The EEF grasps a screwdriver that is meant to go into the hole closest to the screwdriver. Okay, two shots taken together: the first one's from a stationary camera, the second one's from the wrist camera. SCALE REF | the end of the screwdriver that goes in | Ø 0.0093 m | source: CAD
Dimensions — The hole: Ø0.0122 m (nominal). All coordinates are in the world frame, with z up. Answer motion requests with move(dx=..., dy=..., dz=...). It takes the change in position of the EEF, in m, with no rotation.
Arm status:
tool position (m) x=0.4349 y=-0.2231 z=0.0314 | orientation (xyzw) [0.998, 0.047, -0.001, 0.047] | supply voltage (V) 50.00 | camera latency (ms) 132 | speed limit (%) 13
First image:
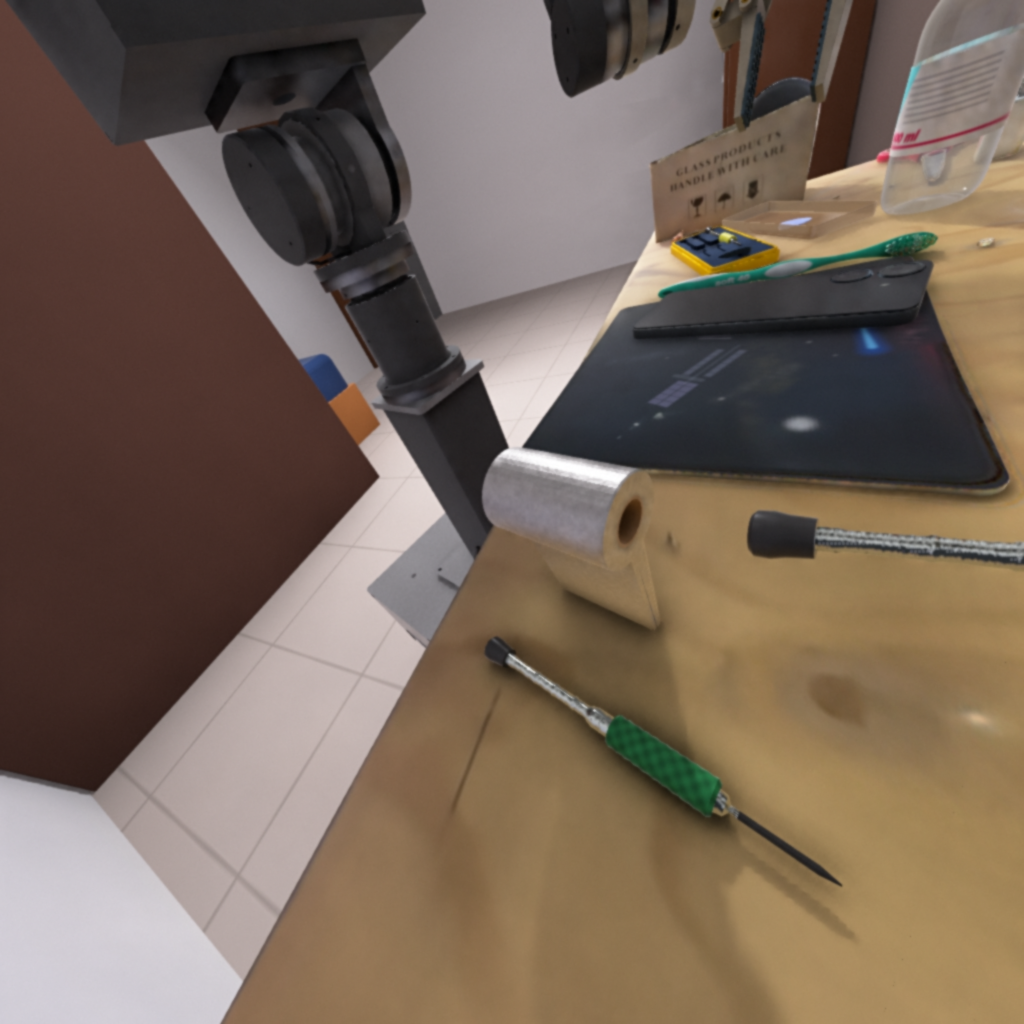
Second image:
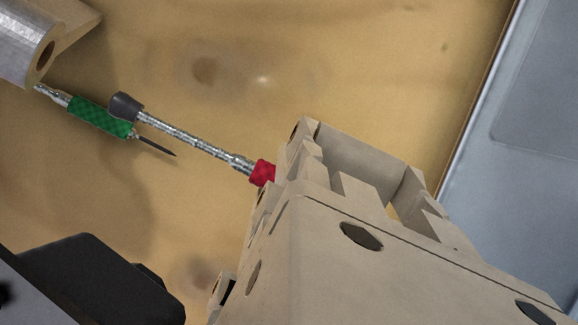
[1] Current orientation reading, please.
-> [0.998, 0.047, -0.001, 0.047]
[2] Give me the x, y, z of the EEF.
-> x=0.4349 y=-0.2231 z=0.0314
